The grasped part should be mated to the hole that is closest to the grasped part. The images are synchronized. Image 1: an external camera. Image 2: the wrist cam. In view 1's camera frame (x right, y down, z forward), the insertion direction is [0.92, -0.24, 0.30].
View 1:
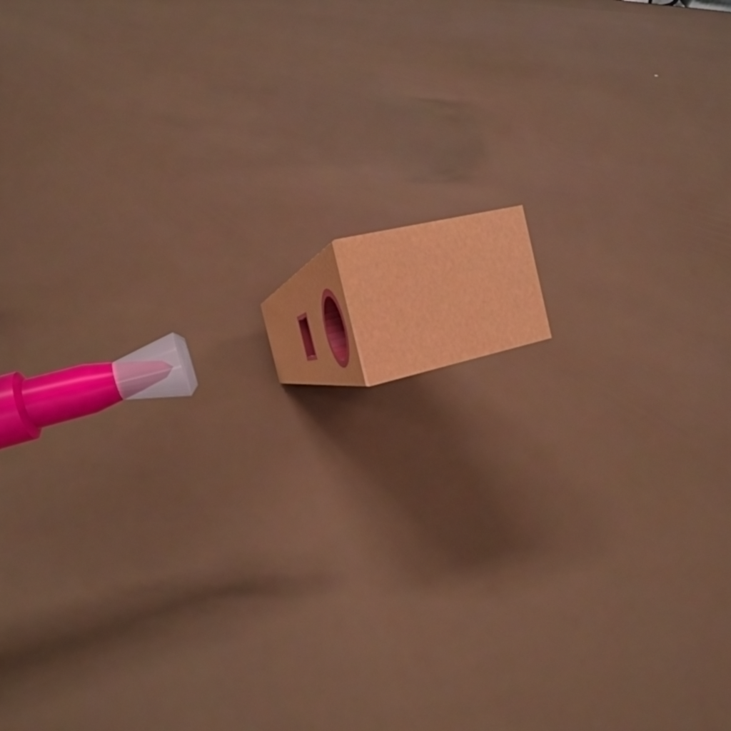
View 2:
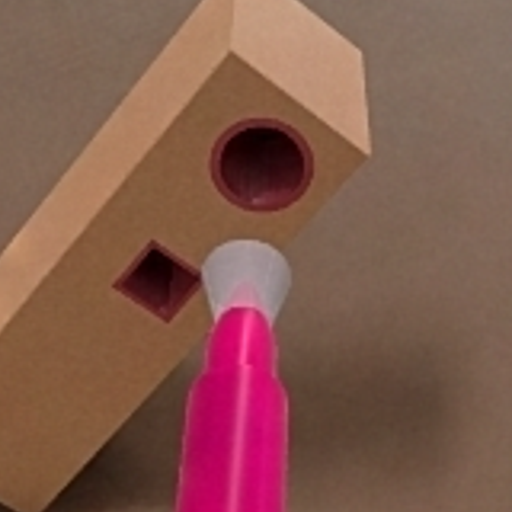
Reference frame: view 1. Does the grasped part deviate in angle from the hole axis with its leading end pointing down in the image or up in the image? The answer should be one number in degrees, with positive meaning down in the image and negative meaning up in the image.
-2.0
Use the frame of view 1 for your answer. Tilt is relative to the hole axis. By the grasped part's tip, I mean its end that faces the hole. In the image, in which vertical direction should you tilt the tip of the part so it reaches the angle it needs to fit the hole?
Down
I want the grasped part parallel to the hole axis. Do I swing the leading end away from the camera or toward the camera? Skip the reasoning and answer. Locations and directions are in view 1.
Away
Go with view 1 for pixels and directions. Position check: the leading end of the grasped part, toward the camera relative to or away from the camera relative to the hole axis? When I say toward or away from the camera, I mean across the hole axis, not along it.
Away
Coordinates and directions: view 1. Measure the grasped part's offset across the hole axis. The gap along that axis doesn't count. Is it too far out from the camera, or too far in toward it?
Too far out from the camera, 2.9 mm.
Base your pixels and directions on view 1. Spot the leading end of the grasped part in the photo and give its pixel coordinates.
[191, 361]
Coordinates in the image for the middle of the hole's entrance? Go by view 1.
[334, 328]
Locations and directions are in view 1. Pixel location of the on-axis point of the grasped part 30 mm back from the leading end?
[52, 398]
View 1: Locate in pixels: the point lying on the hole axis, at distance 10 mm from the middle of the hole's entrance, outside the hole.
[294, 337]
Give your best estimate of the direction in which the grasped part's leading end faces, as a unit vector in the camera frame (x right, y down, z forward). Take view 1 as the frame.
[0.93, -0.27, 0.24]
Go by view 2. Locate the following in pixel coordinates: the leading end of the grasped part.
[247, 270]
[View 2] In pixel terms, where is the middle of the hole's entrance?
[261, 166]
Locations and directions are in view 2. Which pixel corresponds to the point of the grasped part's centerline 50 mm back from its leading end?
[233, 470]
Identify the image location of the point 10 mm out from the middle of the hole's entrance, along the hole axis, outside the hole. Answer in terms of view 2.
[260, 191]
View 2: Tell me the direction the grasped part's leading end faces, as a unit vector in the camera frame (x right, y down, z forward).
[0.00, -0.66, 0.75]
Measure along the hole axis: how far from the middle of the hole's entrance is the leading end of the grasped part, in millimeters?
34.1 mm
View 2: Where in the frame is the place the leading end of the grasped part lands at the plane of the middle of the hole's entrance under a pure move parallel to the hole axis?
[252, 176]
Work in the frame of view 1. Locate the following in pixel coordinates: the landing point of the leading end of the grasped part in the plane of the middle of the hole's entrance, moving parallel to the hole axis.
[331, 329]
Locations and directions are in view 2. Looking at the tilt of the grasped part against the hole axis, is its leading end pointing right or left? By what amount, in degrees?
Right, 0.5°
